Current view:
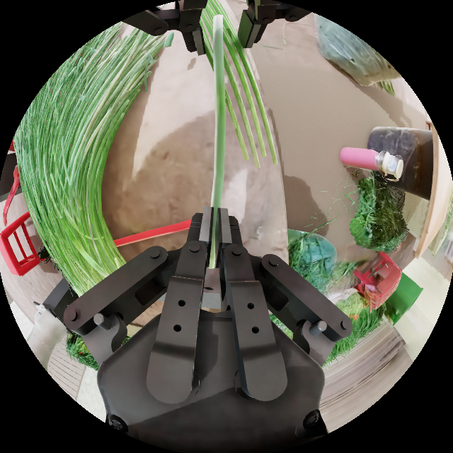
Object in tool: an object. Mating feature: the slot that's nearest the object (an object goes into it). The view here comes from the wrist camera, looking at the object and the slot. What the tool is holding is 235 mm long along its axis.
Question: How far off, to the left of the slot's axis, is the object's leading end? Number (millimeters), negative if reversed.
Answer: -2
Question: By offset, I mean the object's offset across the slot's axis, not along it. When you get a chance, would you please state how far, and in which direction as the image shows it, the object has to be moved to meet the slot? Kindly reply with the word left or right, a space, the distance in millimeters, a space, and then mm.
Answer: left 2 mm
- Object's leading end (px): (210,268)
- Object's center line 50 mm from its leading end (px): (208,215)
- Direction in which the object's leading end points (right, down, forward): [-0.02, 0.92, 0.40]
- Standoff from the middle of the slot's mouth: 25 mm
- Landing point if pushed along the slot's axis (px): (210,288)
